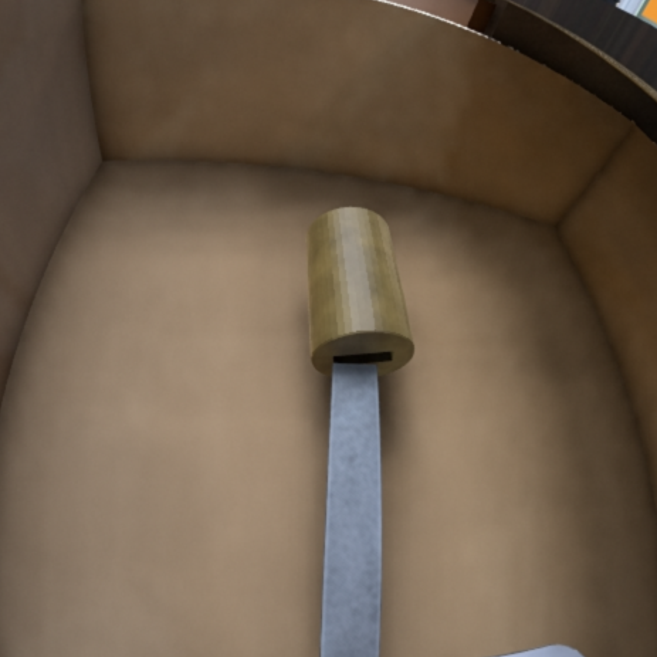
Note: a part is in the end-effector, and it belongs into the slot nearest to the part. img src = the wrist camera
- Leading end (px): [354, 365]
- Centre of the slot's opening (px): [363, 358]
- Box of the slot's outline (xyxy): [332, 351, 394, 365]
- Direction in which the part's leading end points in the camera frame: [0.03, -0.88, 0.48]
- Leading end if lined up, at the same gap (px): [364, 364]
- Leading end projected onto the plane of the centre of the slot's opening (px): [354, 359]

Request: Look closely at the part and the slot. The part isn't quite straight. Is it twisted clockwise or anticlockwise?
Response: clockwise

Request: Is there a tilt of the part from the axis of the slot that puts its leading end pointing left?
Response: No

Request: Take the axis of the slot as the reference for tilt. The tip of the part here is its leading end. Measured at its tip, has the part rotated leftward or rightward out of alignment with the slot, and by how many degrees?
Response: Rightward, 5°

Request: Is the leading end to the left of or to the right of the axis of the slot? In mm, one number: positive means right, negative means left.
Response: -3.2
